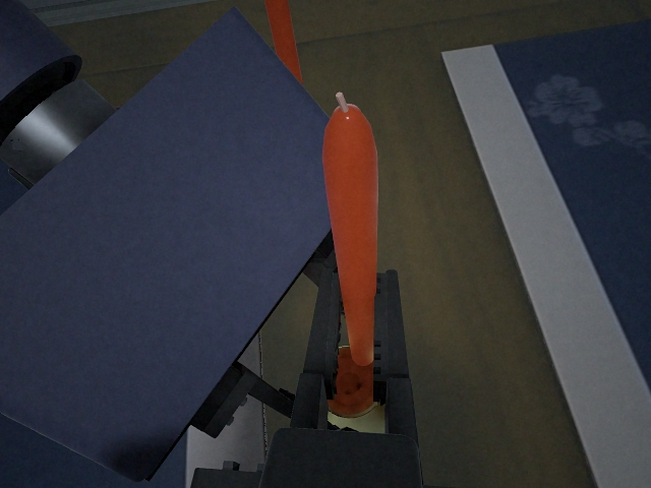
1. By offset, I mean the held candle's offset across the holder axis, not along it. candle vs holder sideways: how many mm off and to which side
7 mm, right
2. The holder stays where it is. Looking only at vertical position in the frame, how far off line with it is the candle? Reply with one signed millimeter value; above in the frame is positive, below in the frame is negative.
+12 mm
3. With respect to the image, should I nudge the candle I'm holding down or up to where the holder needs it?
down
